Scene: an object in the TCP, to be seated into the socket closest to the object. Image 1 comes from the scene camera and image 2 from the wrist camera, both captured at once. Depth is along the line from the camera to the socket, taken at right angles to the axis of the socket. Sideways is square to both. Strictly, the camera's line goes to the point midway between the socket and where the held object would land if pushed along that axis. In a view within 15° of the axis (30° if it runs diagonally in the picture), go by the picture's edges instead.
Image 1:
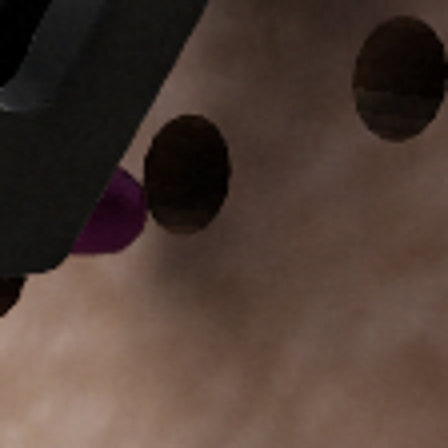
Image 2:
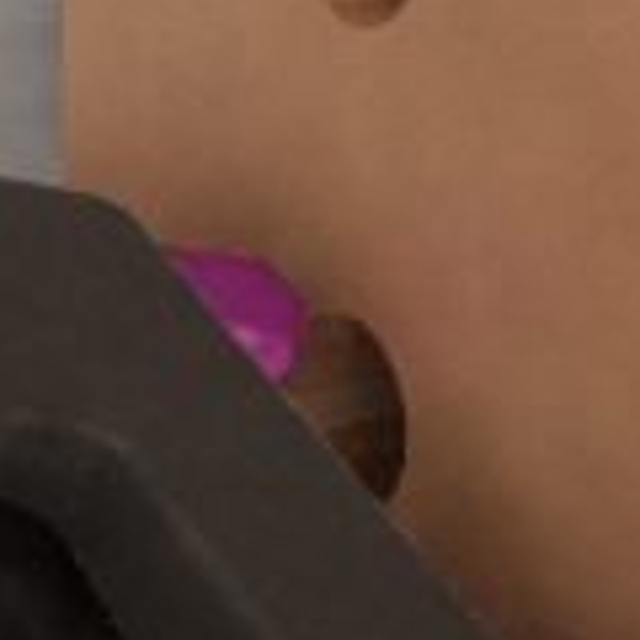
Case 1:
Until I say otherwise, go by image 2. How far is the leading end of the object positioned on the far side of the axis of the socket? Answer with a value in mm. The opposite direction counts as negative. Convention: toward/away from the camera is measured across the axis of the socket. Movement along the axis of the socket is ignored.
0.1
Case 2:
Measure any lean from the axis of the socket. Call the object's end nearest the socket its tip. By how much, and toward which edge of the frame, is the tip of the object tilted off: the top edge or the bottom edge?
8.9° toward the bottom edge
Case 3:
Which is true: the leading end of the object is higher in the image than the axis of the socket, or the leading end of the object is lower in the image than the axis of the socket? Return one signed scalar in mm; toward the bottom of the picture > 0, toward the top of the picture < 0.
-4.5
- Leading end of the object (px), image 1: (128, 209)
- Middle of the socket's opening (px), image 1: (186, 174)
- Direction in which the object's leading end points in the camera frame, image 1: [0.82, 0.02, 0.57]
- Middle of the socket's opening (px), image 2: (346, 411)
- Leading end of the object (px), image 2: (275, 329)
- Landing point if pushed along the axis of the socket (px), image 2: (327, 319)
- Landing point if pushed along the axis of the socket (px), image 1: (154, 212)
